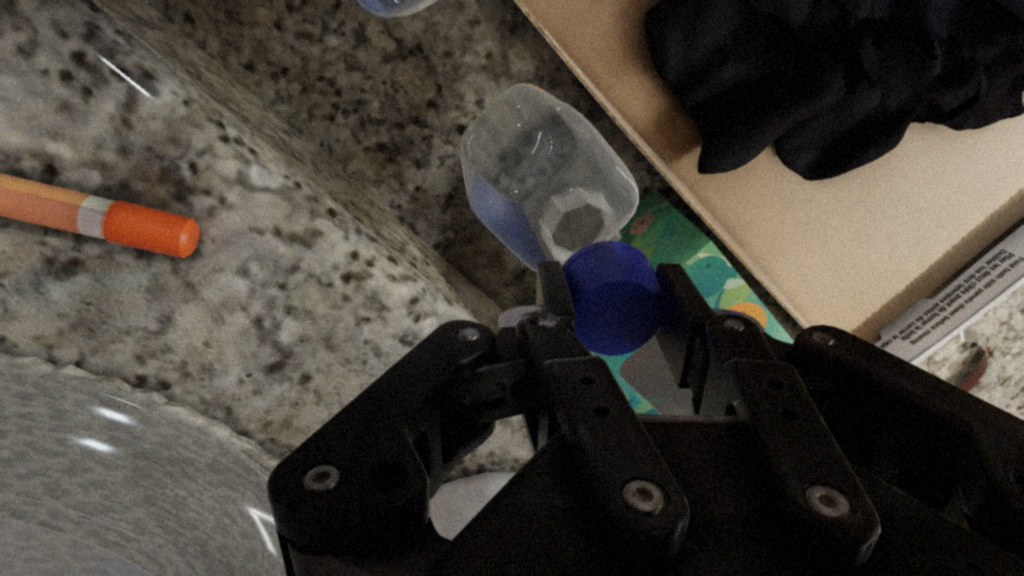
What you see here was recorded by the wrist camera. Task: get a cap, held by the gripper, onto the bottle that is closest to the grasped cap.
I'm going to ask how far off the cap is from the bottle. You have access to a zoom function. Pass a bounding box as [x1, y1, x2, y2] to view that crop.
[500, 170, 700, 370]
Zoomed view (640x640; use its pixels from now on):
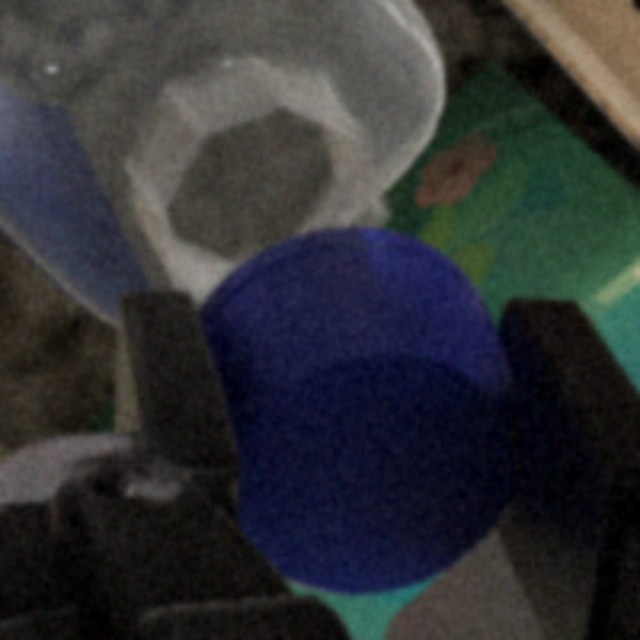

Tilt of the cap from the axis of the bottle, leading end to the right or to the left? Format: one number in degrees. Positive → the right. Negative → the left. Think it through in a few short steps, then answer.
Leading end at [334, 368]
20 mm back along its center line: [371, 469]
If it were straight, that would be at [396, 458]
The difference has a component of 23.5 px to the left
At about 10.8 px/mm, that's 23.5 / 10.8 = 2.2 mm
Its tail end leans asin(2.2 / 20) = 6° that way, so its leading end points to the right
=> 6

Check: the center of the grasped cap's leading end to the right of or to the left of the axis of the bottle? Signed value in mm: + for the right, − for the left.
2.6

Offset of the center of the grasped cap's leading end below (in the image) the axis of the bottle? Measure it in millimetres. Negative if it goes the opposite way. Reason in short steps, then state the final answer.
Leading end at [334, 368], bottle at [271, 213]
Gap along the axis ≈ 17.7 mm
Pushed straight on, it lands at [289, 302]
Its miss has a component of 90.7 px toward the bottom of the picture
Scale that way ≈ 8.71 px/mm
Offset = 90.7 / 8.71 = 10.4 mm
=> 10.4

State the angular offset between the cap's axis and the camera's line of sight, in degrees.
29°

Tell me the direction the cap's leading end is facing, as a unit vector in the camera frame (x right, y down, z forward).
[-0.02, -0.46, 0.89]
